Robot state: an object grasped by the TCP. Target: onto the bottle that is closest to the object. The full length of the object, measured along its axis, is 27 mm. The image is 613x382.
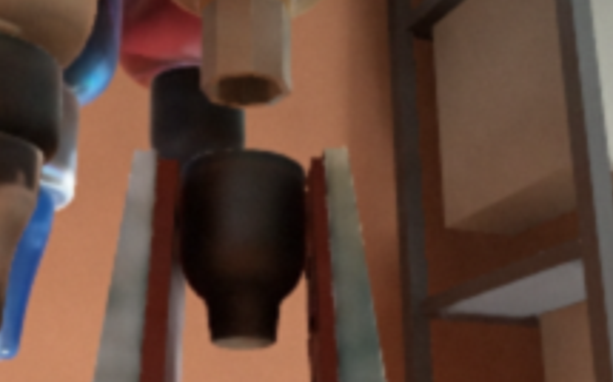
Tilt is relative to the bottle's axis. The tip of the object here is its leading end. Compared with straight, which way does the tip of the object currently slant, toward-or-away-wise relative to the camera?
Away from the camera
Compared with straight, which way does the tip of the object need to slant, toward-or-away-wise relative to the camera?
Toward the camera
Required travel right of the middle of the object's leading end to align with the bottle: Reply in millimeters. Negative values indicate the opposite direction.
0
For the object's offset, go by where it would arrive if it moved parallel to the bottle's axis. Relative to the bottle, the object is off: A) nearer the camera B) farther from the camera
A
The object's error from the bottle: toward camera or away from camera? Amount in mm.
Toward camera, 5 mm.
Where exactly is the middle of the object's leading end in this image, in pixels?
(243, 172)
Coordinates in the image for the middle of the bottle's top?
(246, 90)
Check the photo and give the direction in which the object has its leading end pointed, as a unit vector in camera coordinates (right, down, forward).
[-0.02, -0.94, 0.33]
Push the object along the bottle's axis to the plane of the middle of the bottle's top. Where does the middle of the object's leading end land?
(243, 77)
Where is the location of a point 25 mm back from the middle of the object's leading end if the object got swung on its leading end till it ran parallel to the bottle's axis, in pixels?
(243, 331)
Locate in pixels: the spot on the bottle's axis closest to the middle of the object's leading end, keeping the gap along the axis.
(246, 183)
